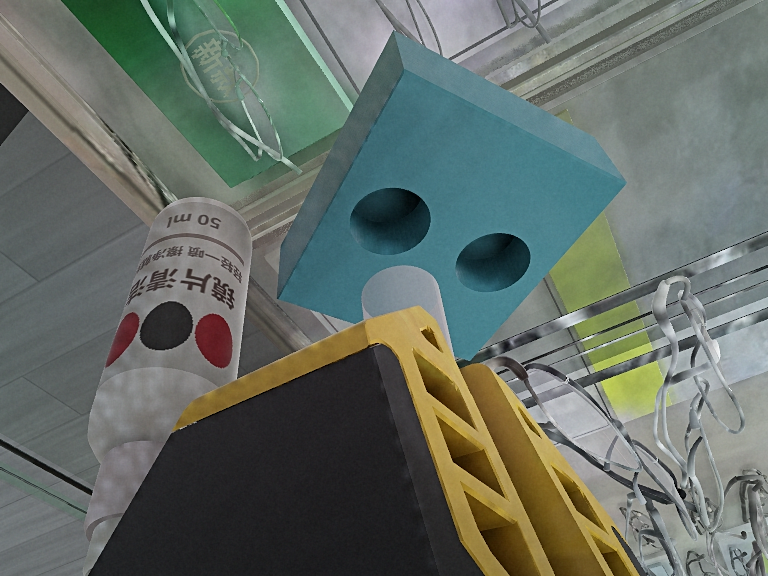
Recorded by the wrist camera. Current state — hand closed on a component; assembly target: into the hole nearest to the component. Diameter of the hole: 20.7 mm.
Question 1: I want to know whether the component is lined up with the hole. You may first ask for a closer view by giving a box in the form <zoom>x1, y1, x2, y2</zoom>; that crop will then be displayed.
<zoom>270, 110, 510, 350</zoom>
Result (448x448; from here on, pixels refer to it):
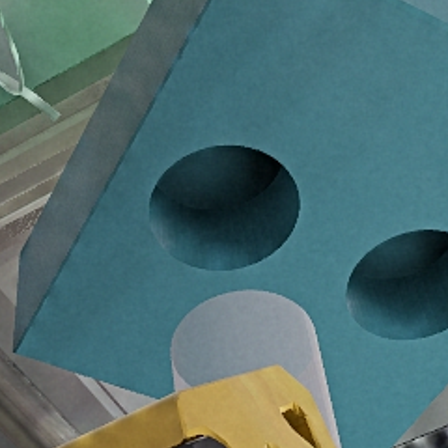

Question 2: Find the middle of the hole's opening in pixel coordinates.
(224, 210)

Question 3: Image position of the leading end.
(243, 347)

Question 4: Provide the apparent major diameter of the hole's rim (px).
152

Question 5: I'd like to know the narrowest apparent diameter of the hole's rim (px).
124

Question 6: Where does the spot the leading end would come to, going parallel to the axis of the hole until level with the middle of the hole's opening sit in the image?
(218, 184)

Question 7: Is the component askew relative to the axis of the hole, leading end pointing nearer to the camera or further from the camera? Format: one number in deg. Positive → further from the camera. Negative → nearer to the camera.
0

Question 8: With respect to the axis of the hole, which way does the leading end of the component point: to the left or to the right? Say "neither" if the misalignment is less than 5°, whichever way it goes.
neither

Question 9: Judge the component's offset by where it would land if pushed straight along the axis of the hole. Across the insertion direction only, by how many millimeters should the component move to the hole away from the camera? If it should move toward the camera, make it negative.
+4 mm
